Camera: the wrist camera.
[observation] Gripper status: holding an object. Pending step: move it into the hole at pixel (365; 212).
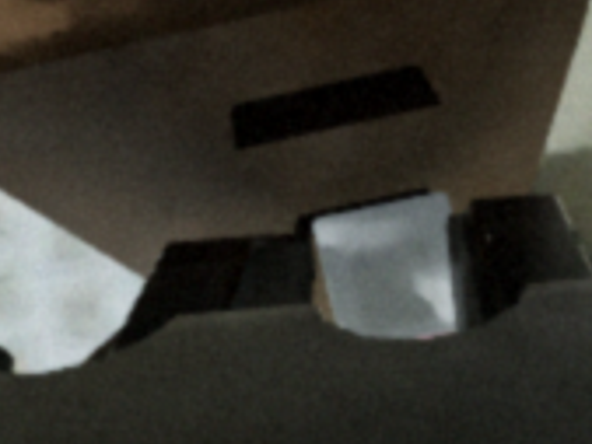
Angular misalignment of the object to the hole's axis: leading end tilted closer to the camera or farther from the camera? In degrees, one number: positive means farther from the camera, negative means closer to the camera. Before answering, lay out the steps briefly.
If it were straight, the object would be seen about 74° from end-on
It's seen about 100° from end-on
Its rear end leans 100 - 74 = 26° farther from the camera, so its leading end points closer to the camera
Final answer: -26
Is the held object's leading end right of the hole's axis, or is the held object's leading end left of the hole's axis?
Right
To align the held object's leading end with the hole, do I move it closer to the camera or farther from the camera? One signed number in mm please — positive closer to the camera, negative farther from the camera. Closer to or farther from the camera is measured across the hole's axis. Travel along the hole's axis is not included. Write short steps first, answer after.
Leading end at [379, 209], hole at [365, 212]
Gap along the axis ≈ 3.8 mm
Pushed straight in, it lands at [372, 178]
Its miss has a component of 32.2 px closer to the camera
Scale that way ≈ 2.41 px/mm
Offset = 32.2 / 2.41 = 13.4 mm
Final answer: -13.4
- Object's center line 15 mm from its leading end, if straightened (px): [407, 337]
